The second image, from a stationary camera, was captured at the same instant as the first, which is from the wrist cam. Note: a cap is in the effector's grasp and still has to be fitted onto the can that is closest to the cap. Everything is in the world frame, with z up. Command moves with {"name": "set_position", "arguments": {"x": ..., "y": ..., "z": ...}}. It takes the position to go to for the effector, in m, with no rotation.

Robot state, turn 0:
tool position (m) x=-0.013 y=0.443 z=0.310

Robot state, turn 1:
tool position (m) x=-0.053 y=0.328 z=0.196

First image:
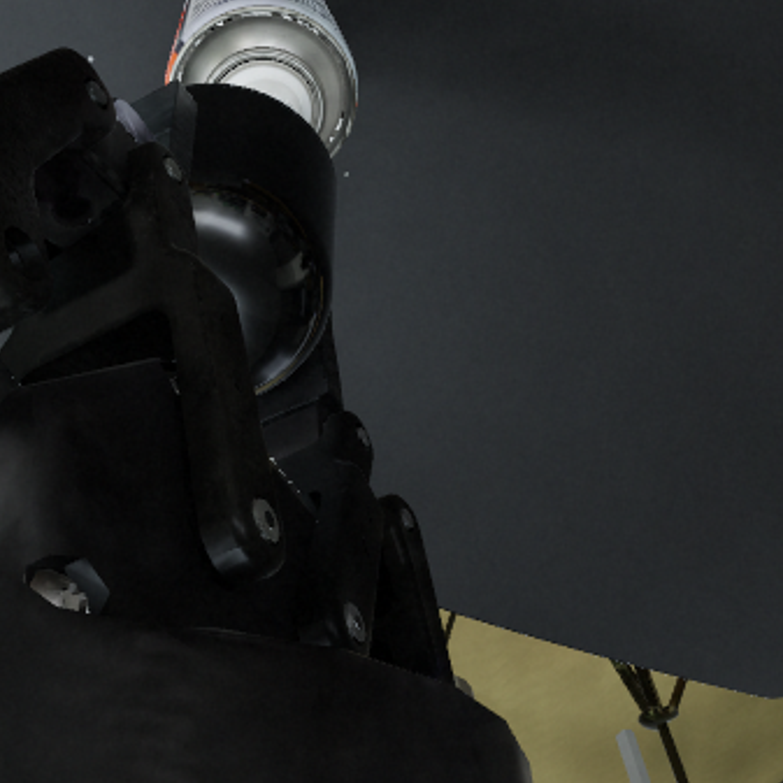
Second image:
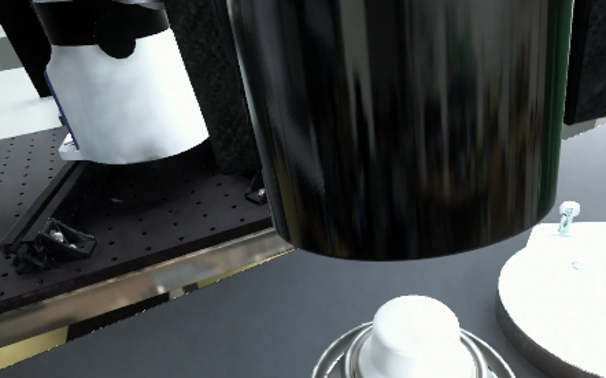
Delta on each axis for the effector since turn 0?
x=-0.040 y=-0.115 z=-0.114
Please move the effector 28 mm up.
{"name": "set_position", "arguments": {"x": -0.053, "y": 0.328, "z": 0.224}}
